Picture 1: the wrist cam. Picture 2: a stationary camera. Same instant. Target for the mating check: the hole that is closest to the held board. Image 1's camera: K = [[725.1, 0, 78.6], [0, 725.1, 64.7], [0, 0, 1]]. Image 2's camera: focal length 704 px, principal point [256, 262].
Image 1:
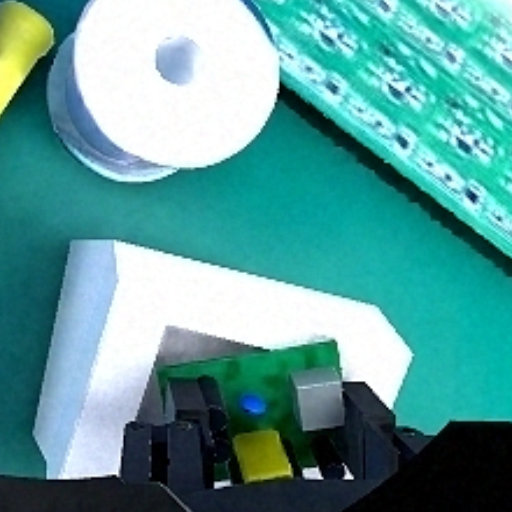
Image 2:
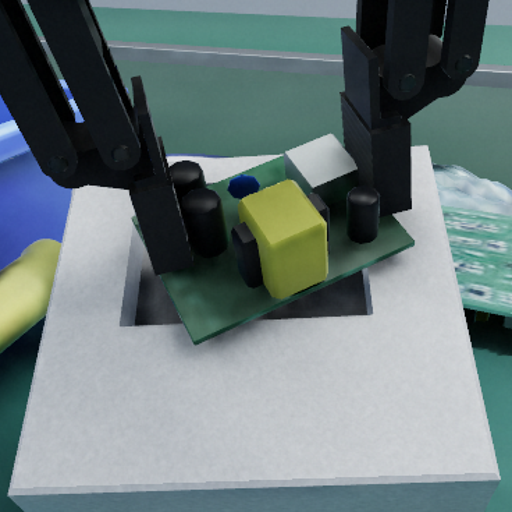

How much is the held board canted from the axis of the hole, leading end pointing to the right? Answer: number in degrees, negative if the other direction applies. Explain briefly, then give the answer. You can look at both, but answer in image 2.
Leading end at [267, 233]
10 mm back along its center line: [263, 199]
If it were straight, that would be at [264, 200]
The difference has a component of 0.9 px to the left
At about 5.09 px/mm, that's 0.9 / 5.09 = 0.2 mm
Its rear end leans asin(0.2 / 10) = 1° that way, so its leading end points to the right
So: 1
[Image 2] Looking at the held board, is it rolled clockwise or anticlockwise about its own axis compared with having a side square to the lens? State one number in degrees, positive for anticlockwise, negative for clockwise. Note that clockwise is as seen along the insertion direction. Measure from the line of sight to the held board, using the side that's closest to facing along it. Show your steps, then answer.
Across its leading end, its midline runs from [160, 279] to [368, 189]
Square to the camera, that would run from [153, 248] to [383, 217]
So it's rolled about 20° anticlockwise
So: 20
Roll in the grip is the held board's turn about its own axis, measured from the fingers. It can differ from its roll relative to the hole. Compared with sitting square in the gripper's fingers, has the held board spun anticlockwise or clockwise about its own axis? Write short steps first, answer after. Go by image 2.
Across its leading end, its midline runs from [160, 279] to [368, 189]
Square in the fingers, that would run from [155, 262] to [378, 204]
So it's rolled about 11° anticlockwise
So: Anticlockwise
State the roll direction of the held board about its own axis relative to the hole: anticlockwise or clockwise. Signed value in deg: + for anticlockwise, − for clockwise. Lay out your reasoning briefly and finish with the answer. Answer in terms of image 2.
Across its leading end, its midline runs from [160, 279] to [368, 189]
Matched to the hole, that would run from [154, 240] to [384, 225]
So it's rolled about 25° anticlockwise
So: 25
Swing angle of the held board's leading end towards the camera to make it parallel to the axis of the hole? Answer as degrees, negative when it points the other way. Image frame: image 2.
-1
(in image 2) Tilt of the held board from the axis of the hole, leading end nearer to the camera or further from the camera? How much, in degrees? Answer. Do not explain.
1° nearer
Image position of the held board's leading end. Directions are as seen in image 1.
[254, 413]
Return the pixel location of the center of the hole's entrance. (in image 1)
[234, 406]
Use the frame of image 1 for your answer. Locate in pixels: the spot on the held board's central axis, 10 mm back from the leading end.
[263, 439]
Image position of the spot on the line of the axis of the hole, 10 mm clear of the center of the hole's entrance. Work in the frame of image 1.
[242, 431]
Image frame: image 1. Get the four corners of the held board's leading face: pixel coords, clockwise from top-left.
[155, 367], [336, 339], [351, 458], [176, 484]
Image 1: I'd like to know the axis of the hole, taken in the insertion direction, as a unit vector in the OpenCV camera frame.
[0.00, -0.20, 0.98]
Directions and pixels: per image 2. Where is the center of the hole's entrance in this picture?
[245, 245]
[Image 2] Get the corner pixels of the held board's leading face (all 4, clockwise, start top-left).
[132, 221], [327, 141], [415, 246], [194, 346]
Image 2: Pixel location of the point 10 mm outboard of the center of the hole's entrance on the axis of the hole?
[240, 213]
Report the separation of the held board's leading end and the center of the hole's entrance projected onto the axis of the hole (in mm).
2.5
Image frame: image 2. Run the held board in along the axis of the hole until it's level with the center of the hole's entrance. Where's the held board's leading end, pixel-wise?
[268, 240]
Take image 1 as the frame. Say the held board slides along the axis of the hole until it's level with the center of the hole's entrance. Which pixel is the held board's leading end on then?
[252, 407]
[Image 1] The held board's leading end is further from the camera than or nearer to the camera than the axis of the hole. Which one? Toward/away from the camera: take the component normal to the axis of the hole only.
Further
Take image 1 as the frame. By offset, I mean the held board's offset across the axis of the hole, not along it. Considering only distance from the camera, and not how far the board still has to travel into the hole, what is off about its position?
It is too far from the camera
